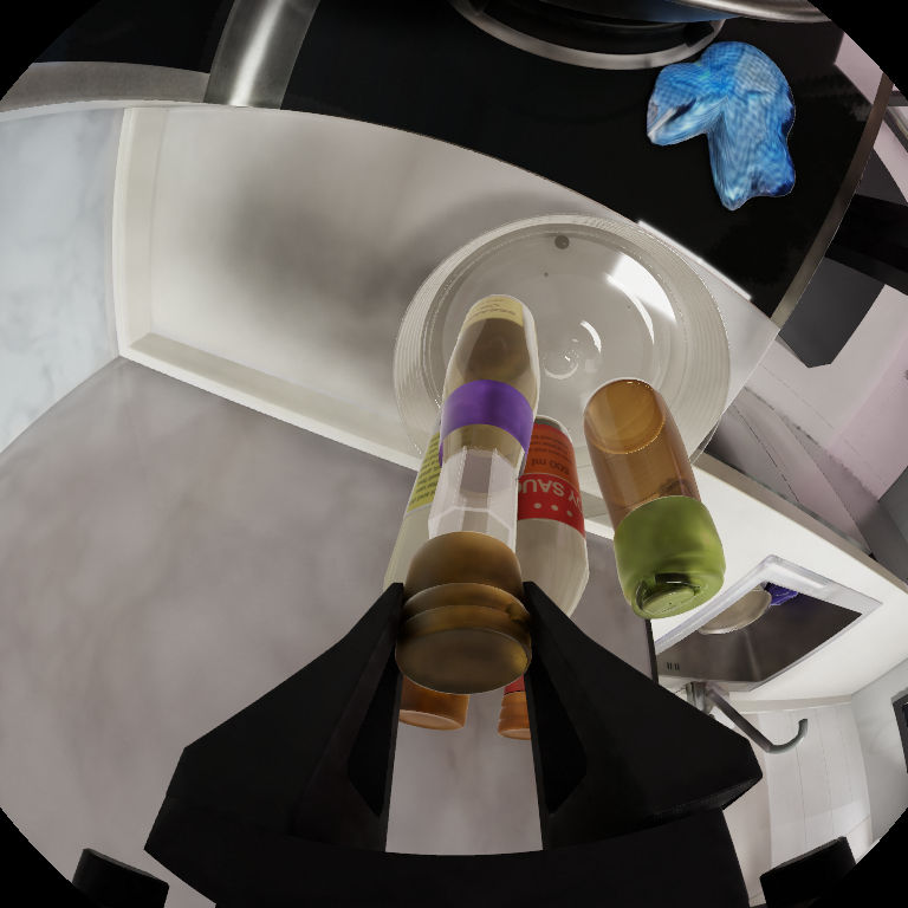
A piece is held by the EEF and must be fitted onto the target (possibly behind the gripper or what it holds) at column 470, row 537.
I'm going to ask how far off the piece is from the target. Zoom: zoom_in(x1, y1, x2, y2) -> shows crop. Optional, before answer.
zoom_in(320, 440, 620, 740)
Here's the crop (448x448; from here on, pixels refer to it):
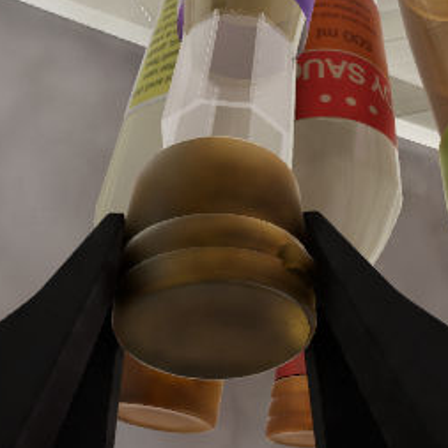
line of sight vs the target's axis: 50°

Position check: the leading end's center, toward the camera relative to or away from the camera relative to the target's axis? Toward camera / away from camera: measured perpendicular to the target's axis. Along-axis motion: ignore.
away

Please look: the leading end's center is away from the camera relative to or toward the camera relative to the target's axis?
away
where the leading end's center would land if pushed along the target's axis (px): (222, 154)
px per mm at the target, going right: 4.8

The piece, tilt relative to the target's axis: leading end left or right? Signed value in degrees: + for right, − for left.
-6
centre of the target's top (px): (224, 145)

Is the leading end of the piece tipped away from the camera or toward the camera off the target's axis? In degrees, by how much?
away, 11°
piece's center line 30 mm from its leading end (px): (213, 321)
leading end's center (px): (215, 199)

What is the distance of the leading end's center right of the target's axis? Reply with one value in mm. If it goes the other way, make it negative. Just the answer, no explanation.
-0.2

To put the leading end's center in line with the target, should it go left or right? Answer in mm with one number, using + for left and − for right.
-0.2
